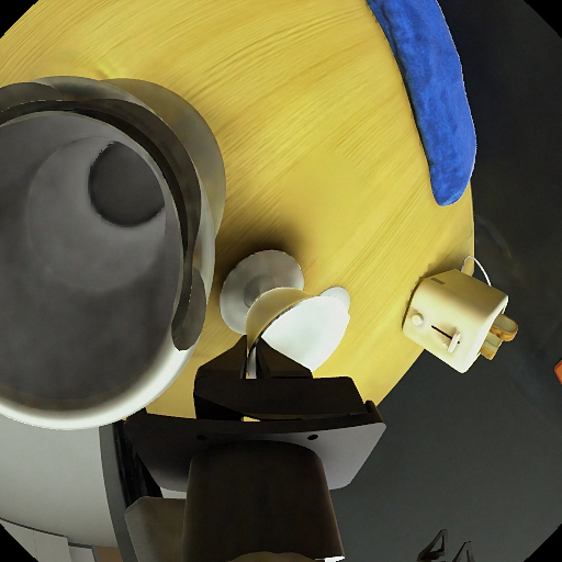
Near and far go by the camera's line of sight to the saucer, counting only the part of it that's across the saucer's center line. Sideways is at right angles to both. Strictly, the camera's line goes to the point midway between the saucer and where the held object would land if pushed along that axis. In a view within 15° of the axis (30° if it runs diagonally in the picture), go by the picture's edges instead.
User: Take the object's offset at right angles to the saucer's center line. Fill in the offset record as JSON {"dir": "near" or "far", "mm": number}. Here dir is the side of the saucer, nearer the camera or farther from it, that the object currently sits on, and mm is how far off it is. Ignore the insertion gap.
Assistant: {"dir": "near", "mm": 9.9}
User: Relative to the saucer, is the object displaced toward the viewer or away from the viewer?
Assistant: Toward the viewer
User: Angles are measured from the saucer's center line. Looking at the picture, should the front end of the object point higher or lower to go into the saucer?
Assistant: lower
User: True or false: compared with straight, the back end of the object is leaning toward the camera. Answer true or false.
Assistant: false
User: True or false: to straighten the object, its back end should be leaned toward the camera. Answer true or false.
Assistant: true
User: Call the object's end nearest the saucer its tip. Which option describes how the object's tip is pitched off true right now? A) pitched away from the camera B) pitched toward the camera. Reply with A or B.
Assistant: B
